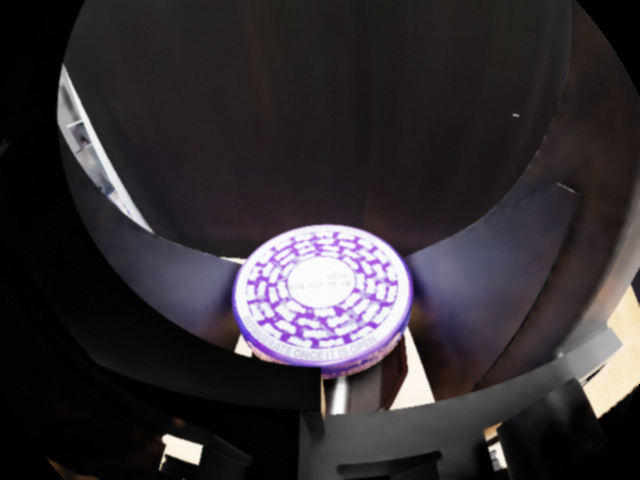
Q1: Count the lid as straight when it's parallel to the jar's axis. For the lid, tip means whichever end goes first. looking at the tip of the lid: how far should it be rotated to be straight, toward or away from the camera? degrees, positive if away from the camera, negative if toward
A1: +10°

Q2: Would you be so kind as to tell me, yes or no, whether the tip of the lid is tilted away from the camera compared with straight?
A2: No

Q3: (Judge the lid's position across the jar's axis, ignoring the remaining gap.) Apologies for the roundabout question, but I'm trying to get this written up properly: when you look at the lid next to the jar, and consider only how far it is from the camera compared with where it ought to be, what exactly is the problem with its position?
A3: It's too far from the camera
